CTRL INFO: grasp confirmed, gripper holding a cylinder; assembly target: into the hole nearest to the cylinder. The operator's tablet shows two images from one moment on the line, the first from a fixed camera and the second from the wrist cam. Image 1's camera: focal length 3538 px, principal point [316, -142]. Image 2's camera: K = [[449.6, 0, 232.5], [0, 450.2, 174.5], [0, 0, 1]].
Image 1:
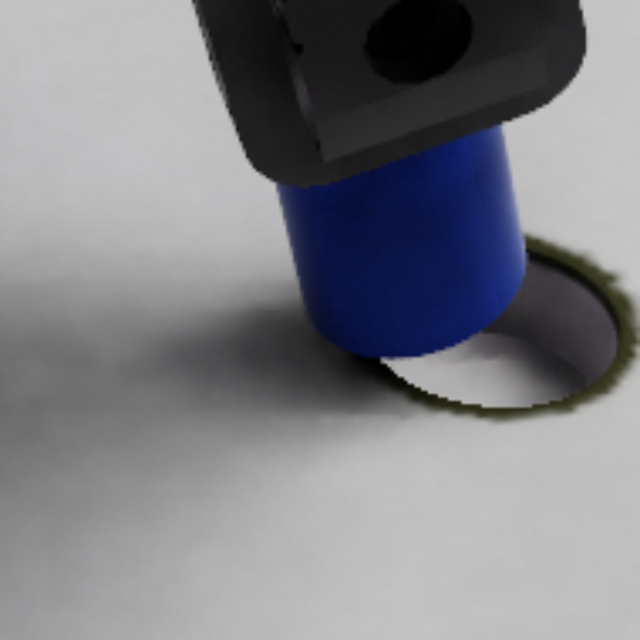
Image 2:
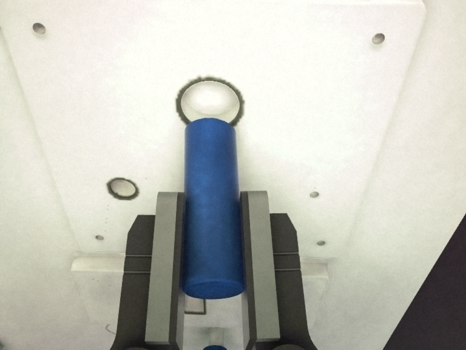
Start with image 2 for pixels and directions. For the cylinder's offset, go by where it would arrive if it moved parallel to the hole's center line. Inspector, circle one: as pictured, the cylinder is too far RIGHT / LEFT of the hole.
Right
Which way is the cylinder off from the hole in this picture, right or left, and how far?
Right, 0.7 mm
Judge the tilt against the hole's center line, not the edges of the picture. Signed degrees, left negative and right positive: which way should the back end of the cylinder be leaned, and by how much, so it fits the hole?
-4°
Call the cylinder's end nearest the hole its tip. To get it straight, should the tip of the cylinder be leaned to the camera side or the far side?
Lean it 14° to the far side.
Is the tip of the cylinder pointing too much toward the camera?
Yes
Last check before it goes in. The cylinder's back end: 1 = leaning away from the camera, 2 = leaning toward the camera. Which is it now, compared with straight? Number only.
1
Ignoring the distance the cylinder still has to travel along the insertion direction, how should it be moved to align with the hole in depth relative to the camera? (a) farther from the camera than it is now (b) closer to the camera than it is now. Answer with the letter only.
b
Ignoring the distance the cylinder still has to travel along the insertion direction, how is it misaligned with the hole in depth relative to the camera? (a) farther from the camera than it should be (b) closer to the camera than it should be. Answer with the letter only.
a
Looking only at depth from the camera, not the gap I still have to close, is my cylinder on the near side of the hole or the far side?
It's on the far side.
